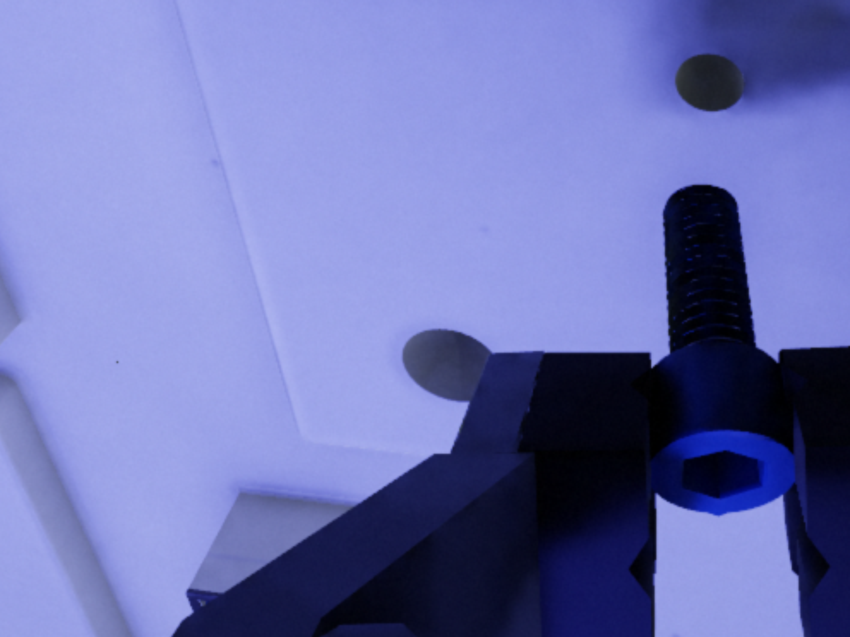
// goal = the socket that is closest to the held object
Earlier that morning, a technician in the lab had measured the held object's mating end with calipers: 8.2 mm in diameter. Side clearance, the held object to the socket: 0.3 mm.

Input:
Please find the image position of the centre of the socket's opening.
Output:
[709, 83]

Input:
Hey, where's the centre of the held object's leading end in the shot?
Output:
[700, 206]

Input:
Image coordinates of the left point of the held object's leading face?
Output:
[662, 205]

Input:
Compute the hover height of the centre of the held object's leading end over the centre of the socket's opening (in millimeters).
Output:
22.6 mm

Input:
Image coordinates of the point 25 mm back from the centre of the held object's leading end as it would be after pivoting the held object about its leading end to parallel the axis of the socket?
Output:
[676, 417]

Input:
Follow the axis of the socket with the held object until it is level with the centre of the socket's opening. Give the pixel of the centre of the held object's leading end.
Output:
[714, 83]

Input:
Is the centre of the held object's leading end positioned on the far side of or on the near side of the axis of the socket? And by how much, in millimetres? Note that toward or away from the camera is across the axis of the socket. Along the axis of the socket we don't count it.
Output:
0.0 mm

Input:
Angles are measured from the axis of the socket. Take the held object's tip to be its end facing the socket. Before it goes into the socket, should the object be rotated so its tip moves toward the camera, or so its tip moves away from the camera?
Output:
It should be rotated so its tip moves away from the camera.

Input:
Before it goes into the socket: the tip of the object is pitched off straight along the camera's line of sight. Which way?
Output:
Toward the lens

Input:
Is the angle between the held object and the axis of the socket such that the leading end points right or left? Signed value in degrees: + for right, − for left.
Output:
-9

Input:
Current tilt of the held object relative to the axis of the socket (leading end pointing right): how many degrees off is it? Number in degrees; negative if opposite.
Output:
-9

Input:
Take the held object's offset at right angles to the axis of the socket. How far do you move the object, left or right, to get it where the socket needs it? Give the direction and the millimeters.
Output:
0.6 mm left

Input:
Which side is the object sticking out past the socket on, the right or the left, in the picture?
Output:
right
